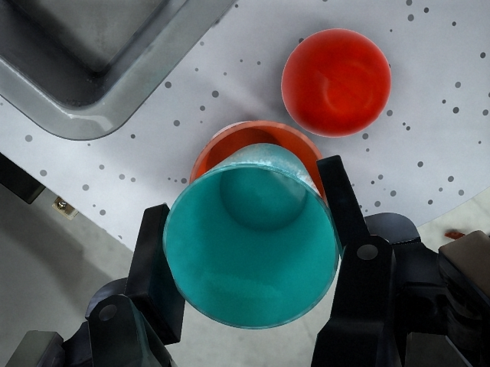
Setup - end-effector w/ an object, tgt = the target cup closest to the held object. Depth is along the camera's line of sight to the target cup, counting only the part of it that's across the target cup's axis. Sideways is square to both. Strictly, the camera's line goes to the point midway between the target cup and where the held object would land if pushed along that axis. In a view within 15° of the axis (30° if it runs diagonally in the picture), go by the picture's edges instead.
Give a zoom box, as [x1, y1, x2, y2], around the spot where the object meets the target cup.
[140, 40, 370, 270]
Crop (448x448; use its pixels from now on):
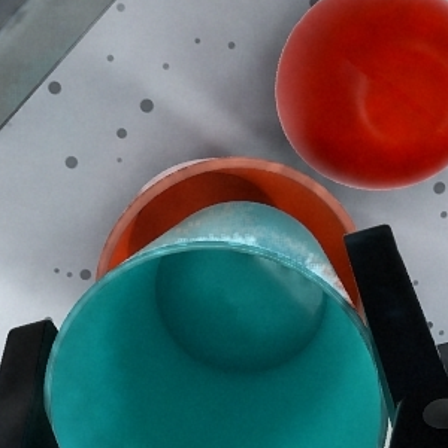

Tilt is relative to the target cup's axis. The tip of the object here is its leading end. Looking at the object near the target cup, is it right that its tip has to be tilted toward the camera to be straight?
Yes

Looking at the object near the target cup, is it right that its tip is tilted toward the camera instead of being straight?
No

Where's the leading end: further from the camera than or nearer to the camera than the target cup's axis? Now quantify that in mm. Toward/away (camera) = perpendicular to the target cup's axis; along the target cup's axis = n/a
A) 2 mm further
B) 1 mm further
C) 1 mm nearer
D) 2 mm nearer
D

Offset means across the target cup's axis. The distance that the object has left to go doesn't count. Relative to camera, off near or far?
Near

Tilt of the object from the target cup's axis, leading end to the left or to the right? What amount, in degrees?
Right, 11 degrees

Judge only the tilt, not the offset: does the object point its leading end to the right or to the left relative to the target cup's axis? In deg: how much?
Right, 11 degrees

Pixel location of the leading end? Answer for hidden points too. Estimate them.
(241, 289)

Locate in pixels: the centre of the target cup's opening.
(234, 296)

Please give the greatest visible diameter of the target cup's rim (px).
259 px

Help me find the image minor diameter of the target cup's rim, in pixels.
241 px

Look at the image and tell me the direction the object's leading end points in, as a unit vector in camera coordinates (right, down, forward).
[0.09, -0.25, 0.96]

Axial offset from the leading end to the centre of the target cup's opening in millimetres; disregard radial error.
4 mm

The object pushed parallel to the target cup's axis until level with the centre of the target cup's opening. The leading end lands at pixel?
(238, 283)
